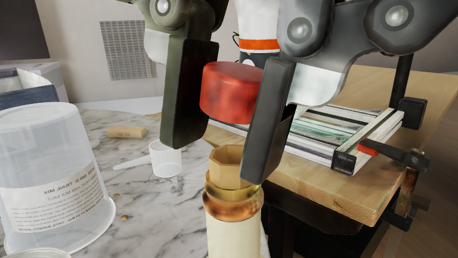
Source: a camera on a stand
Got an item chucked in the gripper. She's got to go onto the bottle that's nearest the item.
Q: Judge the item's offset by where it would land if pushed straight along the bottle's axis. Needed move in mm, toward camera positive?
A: -5.0 mm
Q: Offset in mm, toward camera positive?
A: 5.0 mm
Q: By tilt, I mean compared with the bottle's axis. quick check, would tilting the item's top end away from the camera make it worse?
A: no
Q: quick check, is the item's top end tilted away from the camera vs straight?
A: no
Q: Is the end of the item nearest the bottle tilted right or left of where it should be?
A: left
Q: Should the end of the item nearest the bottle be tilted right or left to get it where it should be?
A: right
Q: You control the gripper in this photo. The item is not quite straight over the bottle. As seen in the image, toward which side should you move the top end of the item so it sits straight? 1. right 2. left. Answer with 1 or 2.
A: 2
